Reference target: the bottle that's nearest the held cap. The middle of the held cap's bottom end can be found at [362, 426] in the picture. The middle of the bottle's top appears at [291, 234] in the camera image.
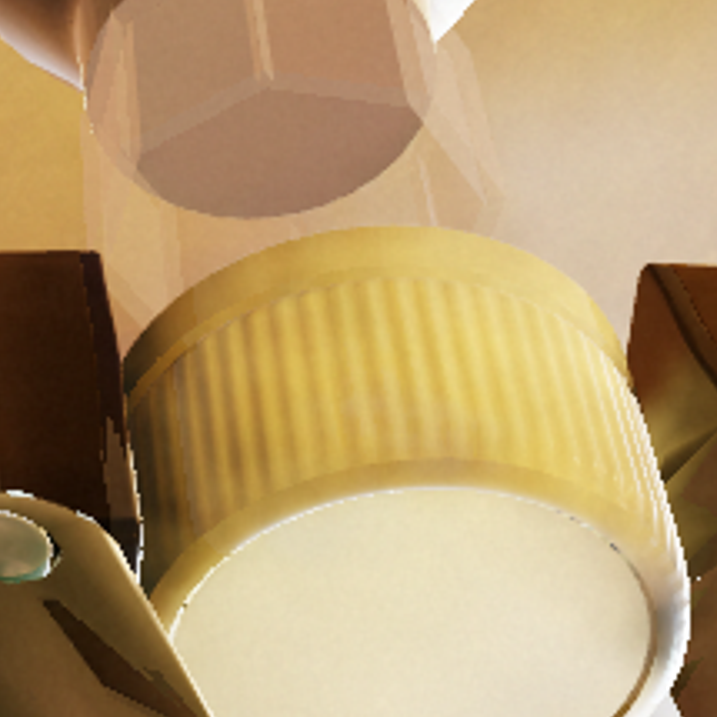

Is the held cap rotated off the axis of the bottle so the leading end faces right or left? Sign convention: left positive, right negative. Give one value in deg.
1
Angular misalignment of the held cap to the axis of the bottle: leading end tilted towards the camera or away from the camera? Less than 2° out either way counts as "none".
none
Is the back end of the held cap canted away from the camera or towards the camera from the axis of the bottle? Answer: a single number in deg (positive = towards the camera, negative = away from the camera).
1
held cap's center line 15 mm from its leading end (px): [396, 602]
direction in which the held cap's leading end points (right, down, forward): [0.04, -0.64, 0.77]
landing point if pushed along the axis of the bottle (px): [334, 267]
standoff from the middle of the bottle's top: 15 mm
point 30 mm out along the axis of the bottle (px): [342, 566]
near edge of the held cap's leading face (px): [331, 228]
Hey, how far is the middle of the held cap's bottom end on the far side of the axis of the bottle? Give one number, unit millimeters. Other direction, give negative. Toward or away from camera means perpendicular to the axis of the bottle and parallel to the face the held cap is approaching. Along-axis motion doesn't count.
3
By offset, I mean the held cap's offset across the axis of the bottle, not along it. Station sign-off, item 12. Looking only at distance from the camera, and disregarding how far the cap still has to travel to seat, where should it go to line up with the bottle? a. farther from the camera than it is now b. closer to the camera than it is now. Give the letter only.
b
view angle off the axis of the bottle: 41°
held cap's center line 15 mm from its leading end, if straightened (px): [393, 605]
